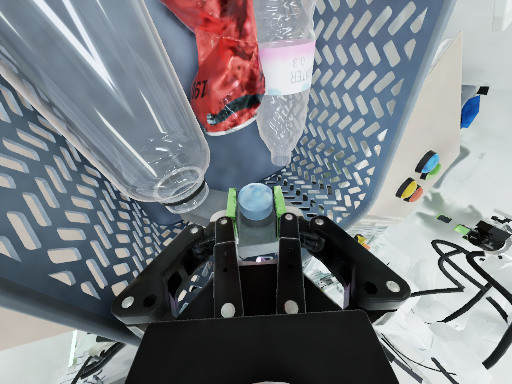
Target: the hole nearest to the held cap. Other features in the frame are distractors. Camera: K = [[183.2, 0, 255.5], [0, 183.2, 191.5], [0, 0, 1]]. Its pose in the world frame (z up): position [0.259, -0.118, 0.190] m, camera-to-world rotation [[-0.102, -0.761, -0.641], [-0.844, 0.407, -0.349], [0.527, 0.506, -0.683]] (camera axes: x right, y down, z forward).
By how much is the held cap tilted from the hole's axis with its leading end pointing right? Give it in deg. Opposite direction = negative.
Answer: -3
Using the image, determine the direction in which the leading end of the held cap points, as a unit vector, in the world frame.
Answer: [-0.98, -0.04, -0.21]
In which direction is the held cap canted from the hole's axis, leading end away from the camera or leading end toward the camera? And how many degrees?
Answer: 12° away
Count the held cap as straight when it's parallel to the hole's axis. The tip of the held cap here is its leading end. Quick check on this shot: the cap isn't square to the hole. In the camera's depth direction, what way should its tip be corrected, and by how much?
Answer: Toward the camera, 12°
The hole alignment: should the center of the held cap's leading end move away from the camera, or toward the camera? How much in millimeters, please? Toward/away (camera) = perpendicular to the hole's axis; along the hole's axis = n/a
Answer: 0.2 mm away
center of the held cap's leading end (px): (256, 206)
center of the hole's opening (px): (257, 213)
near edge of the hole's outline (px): (259, 228)
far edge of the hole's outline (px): (255, 201)
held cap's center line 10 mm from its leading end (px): (256, 200)
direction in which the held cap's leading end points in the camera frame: [0.02, 0.62, 0.79]
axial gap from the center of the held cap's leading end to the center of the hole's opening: 9.7 mm
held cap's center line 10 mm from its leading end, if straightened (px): (255, 198)
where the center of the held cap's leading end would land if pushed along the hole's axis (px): (257, 214)
